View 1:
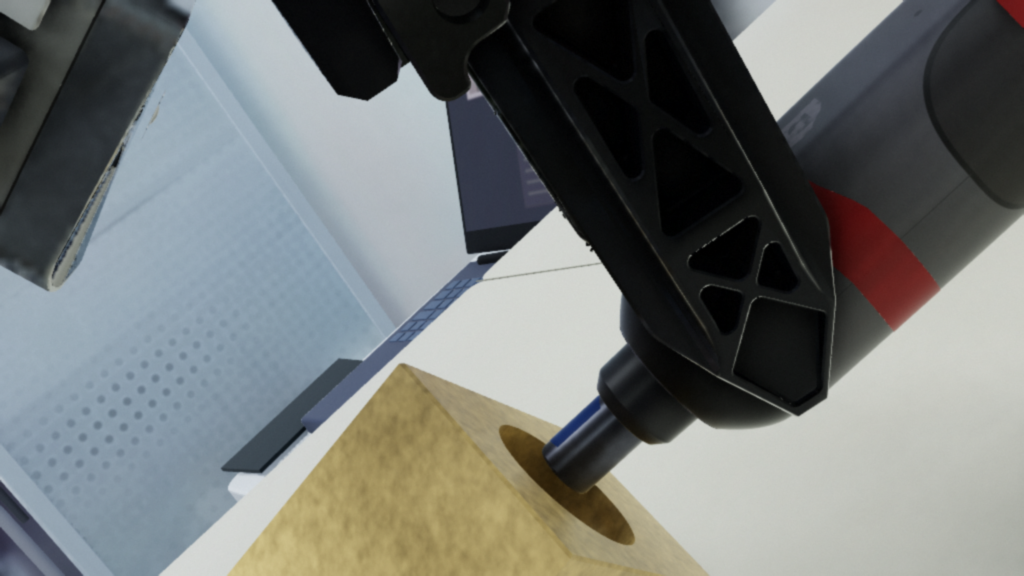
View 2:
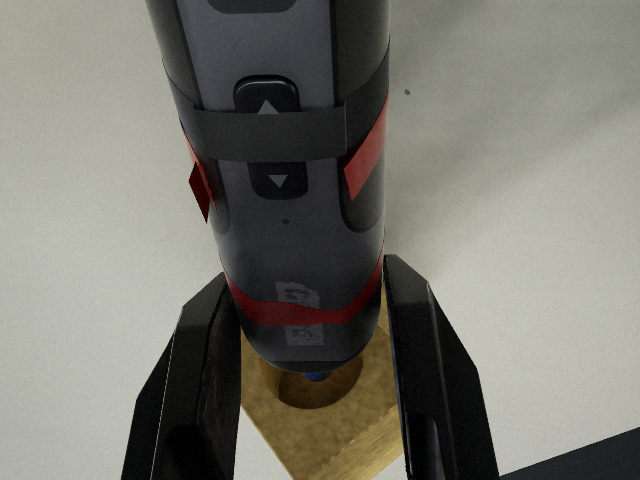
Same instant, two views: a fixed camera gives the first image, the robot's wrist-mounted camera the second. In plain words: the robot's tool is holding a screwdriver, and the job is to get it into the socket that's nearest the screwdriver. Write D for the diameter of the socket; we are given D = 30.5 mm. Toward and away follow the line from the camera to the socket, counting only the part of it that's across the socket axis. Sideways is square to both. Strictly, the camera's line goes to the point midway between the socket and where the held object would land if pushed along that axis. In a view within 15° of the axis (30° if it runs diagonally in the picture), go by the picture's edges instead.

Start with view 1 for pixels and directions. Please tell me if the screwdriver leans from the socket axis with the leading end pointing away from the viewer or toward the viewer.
Away

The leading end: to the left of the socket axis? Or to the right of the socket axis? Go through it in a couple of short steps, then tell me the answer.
Leading end at (562, 471), socket at (567, 483)
Gap along the axis ≈ 1.7 mm
Pushed straight in, it lands at (556, 479)
Its miss has a component of 11.1 px to the left
Scale that way ≈ 5.92 px/mm
Offset = 11.1 / 5.92 = 1.9 mm
Answer: Left

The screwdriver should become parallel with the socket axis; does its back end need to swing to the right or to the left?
Left

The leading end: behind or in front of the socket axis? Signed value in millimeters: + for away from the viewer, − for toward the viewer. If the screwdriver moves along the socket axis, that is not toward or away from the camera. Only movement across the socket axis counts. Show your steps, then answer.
View 1: leading end at (562, 471), socket at (567, 483)
View 2: leading end at (316, 365), socket at (310, 357)
Let g be the gap along the axis, d the offset away from view 1's camera, and s the offset to the right in view 1
s ≈ -1.9 mm
In view 1 it looks 1.0 mm out along the axis: 0.98 g + 0.22 d = 1.0
In view 2 it looks 0.6 mm across the axis (right is positive): -0.64 d + 0.77 s = 0.6
Solving: g = 1.7 mm, d = -3.2 mm
Answer: -3.2
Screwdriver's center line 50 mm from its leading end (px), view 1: (785, 269)
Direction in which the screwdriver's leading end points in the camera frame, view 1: [-0.71, 0.68, 0.20]
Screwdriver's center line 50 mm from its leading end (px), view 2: (305, 269)
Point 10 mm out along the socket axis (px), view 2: (304, 344)
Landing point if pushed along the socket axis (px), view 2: (317, 367)

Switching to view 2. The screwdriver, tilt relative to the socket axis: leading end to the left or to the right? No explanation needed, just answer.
Left

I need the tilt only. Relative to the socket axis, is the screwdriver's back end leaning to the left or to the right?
Right
